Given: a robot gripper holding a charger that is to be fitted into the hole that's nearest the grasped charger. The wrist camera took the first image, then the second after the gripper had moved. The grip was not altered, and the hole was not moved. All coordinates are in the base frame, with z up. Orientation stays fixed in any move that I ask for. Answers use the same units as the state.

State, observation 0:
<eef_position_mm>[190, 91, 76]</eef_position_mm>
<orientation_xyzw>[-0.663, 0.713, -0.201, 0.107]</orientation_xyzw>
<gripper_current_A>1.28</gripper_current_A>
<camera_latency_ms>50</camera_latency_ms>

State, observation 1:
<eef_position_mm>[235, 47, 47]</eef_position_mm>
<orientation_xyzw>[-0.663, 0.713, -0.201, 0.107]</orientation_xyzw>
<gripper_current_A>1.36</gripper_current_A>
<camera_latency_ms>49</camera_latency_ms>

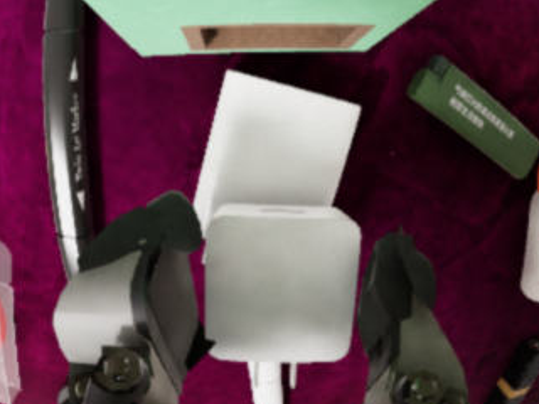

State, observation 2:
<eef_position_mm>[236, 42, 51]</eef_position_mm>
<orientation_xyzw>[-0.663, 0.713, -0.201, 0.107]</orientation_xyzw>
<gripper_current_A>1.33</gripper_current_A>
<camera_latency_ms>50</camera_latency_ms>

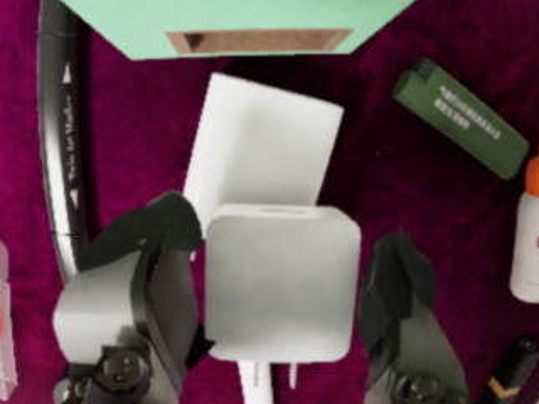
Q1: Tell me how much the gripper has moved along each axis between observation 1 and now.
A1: [1, -5, 4]
